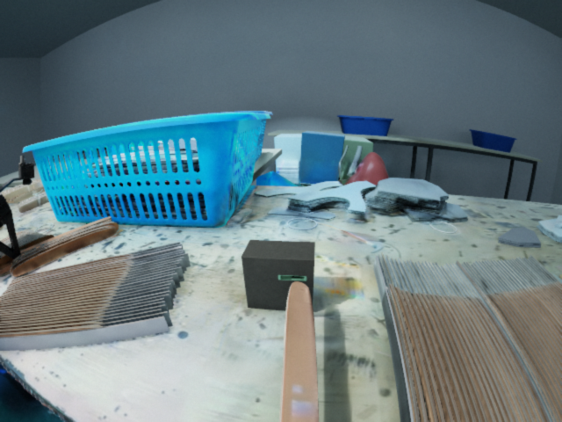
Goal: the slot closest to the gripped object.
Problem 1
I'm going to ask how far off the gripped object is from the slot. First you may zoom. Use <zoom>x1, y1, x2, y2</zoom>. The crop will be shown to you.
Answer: <zoom>240, 250, 340, 350</zoom>
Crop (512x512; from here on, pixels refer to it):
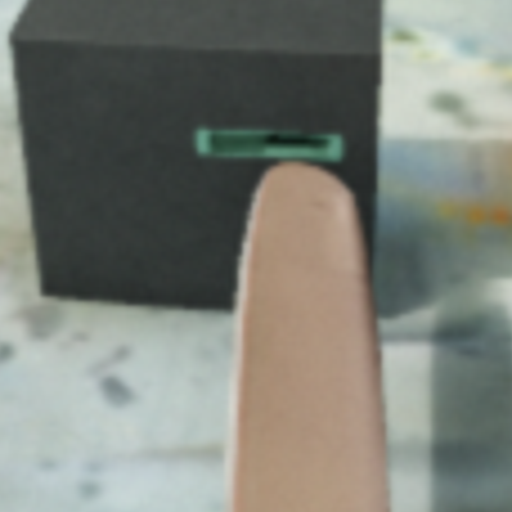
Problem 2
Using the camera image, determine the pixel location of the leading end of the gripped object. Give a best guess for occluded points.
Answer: (306, 172)
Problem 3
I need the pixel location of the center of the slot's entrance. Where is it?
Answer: (269, 145)
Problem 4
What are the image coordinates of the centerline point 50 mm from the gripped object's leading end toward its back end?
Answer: (310, 409)
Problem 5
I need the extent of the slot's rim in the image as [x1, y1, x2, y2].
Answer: [208, 131, 330, 157]
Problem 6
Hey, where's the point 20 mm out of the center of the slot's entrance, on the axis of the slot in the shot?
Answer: (256, 217)
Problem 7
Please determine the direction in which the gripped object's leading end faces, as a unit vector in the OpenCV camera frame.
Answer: [0.05, -0.42, 0.91]
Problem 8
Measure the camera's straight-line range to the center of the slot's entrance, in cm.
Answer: 22.8 cm
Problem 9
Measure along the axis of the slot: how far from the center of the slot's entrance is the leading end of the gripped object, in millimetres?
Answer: 8.1 mm
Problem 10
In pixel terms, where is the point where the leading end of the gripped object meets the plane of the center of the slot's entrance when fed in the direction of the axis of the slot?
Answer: (310, 144)
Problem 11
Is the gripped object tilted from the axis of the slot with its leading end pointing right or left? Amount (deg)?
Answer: Left, 5°
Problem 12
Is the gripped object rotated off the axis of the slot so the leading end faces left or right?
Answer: Left
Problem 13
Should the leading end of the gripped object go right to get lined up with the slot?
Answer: No
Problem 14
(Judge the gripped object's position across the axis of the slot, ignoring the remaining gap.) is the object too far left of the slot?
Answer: no
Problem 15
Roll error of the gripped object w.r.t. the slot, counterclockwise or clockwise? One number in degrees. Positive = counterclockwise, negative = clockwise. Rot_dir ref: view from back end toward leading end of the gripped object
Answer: -21
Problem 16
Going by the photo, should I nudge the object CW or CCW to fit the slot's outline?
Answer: Nudge it 21° CCW.
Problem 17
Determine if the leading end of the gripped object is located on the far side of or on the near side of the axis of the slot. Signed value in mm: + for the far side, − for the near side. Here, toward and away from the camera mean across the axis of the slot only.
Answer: -1.3
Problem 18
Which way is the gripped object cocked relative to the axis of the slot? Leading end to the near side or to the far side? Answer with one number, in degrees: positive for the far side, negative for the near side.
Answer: -4
